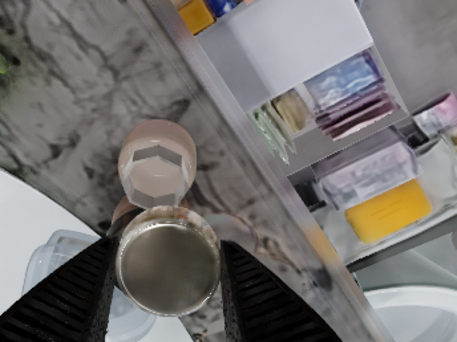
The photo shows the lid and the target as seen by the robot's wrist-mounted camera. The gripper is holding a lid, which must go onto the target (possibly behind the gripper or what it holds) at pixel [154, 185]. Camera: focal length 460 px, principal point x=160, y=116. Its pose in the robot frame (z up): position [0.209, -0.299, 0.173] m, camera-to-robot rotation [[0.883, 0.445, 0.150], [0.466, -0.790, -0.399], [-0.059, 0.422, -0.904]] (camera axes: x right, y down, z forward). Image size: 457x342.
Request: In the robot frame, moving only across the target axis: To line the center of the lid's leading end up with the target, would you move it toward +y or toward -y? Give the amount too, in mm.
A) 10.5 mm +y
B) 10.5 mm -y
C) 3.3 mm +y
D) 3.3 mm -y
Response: D
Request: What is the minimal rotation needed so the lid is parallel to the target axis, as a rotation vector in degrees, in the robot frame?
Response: [14, 6, 0]
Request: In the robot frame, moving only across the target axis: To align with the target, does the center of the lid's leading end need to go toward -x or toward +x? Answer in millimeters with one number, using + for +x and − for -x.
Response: -7.0
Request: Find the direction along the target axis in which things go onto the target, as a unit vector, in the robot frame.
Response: [0.00, 0.00, -1.00]
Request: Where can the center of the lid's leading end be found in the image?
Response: x=169, y=251
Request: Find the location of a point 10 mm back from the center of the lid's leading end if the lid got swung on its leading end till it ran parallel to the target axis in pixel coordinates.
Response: x=167, y=272
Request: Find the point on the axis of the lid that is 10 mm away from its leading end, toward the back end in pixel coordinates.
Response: x=168, y=265
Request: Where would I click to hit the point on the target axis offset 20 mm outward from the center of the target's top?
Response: x=151, y=213
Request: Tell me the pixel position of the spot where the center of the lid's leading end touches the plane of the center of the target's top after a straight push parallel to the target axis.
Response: x=173, y=186
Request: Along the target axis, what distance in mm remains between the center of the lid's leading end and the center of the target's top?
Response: 40.2 mm
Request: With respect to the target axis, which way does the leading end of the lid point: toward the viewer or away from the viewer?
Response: Away
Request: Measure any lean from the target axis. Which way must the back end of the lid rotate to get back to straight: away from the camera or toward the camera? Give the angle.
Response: Away from the camera, 15°
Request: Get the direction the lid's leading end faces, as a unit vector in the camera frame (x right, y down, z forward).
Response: [0.04, -0.17, 0.98]
